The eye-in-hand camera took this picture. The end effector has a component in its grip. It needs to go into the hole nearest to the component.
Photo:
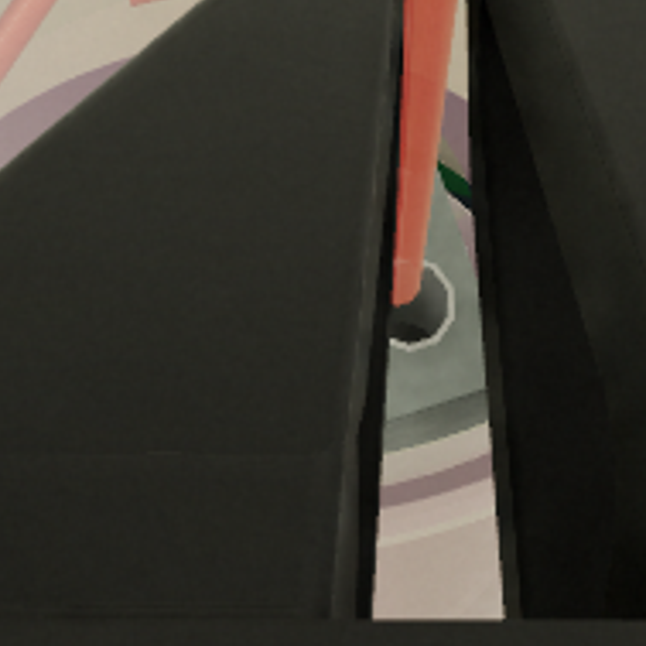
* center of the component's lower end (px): (397, 281)
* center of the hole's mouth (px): (409, 302)
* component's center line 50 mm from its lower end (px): (409, 146)
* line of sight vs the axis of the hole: 19°
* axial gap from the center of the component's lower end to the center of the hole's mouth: 8 mm
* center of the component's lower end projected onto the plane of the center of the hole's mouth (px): (394, 303)
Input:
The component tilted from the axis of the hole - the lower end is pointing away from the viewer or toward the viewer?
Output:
away
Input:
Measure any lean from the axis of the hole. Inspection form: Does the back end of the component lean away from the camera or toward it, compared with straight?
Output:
The back end leans 5° toward the camera.
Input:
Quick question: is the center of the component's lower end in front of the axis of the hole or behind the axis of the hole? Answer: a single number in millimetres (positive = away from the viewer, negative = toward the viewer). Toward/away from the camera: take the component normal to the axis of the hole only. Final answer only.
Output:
0
